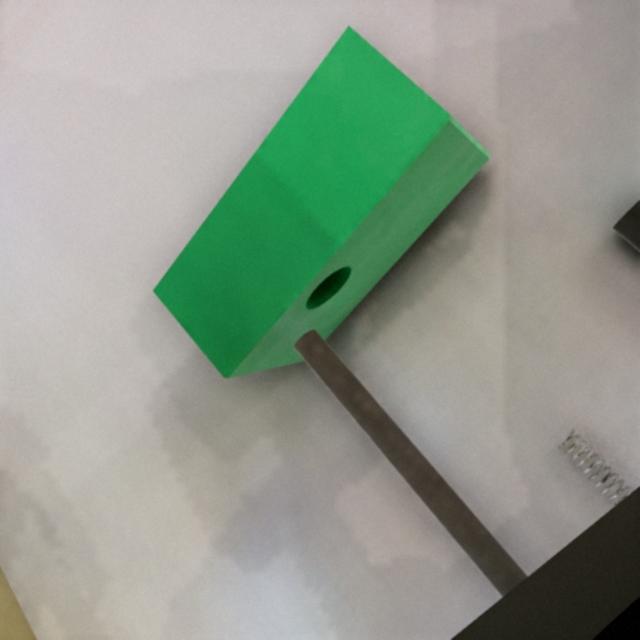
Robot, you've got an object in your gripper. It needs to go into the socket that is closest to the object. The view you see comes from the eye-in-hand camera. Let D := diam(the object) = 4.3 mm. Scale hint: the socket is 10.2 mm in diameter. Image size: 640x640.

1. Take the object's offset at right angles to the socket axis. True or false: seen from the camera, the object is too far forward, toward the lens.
True
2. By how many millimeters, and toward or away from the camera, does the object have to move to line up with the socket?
7.9 mm away from the camera.
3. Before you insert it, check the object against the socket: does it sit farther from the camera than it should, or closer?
Closer
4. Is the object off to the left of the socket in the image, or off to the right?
It's off to the left.
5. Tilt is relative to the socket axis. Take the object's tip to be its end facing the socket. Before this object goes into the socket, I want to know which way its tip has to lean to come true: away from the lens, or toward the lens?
Toward the lens
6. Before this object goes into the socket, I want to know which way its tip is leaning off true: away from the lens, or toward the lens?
Away from the lens
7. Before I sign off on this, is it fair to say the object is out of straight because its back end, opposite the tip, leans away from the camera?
No
